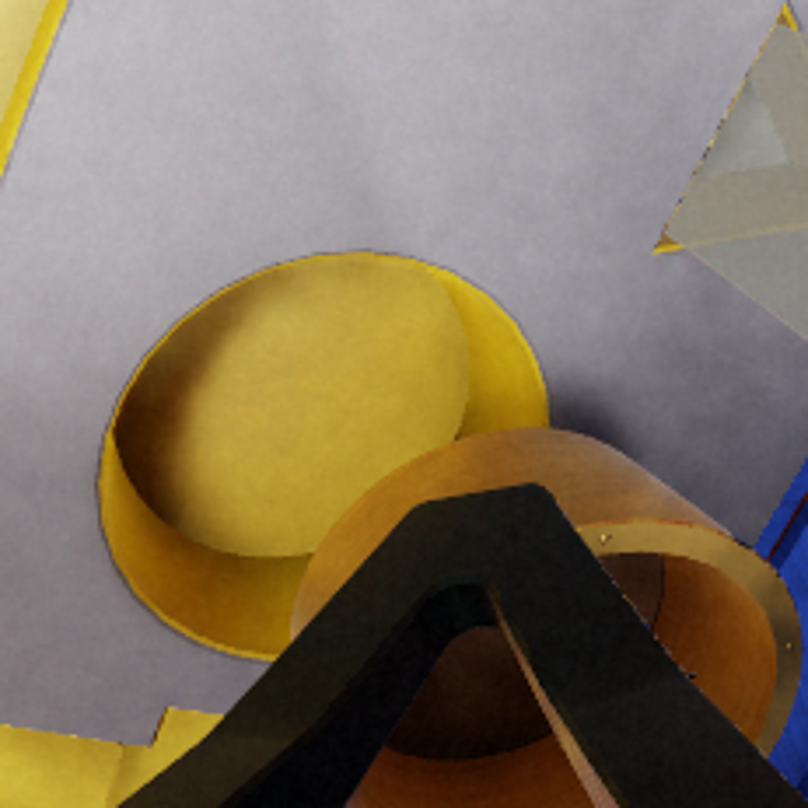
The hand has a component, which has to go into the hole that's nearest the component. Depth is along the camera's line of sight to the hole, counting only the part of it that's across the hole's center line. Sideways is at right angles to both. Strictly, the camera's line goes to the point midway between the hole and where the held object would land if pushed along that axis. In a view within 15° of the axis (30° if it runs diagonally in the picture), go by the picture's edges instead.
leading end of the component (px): (489, 605)
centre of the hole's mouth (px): (333, 475)
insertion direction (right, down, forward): [-0.40, -0.51, 0.76]
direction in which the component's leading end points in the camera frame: [-0.38, -0.52, 0.76]
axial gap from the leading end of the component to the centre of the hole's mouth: 0.0176 m
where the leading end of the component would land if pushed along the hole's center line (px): (442, 529)
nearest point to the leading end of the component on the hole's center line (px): (373, 552)

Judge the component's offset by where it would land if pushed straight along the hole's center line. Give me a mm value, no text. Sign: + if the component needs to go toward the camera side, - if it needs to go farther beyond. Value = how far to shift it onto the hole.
16.1

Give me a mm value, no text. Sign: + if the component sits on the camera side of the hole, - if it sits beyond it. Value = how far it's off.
-16.1

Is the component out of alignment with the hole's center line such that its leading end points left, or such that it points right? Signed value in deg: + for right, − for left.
+1
